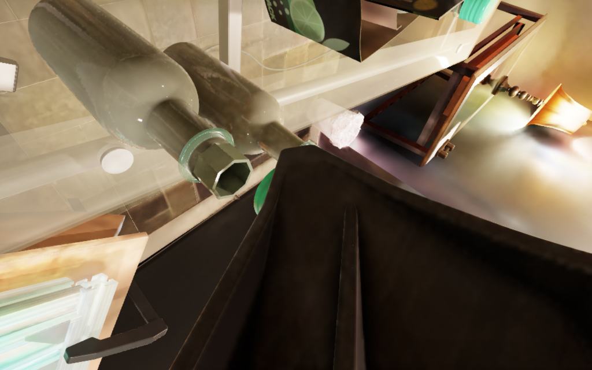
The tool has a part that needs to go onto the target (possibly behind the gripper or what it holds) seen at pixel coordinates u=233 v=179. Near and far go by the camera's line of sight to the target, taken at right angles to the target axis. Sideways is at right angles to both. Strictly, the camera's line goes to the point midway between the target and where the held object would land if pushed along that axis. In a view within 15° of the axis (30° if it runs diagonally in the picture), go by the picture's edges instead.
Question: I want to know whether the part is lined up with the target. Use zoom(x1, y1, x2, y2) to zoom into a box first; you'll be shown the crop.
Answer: zoom(180, 110, 330, 260)
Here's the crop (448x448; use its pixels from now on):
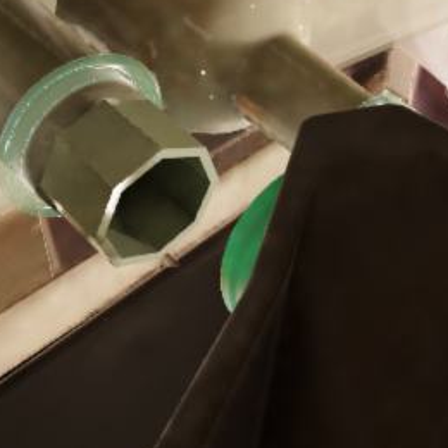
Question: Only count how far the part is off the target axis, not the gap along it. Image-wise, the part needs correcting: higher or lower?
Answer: Lower
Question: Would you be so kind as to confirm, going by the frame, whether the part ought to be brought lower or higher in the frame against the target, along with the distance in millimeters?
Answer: Lower, 9.0 mm
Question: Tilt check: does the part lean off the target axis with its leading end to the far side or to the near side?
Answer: far side
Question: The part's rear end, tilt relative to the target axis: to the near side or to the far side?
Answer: near side
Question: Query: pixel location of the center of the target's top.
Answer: [160, 207]
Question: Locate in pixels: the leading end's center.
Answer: [310, 246]
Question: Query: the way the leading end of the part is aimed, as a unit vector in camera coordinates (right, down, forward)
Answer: [-0.58, -0.48, 0.66]
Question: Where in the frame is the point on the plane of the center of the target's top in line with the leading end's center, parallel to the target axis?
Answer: [204, 156]
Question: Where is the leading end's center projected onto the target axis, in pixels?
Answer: [263, 301]
